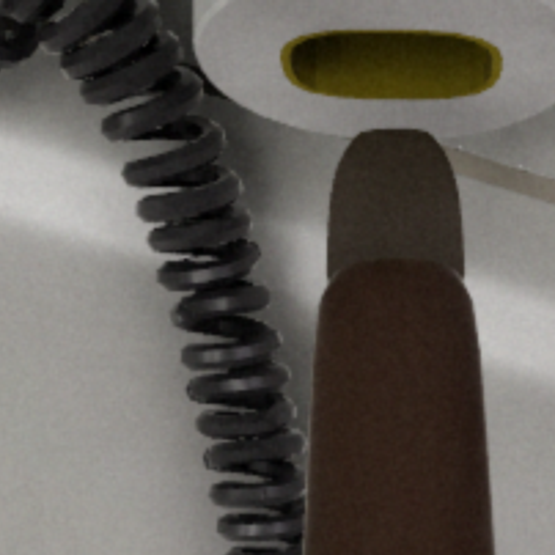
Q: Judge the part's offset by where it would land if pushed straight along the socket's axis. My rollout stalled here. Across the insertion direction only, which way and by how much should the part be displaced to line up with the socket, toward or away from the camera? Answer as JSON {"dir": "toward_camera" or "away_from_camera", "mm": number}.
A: {"dir": "toward_camera", "mm": 4.1}
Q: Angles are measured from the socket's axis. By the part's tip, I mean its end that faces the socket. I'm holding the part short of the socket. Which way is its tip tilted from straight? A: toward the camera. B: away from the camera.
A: B
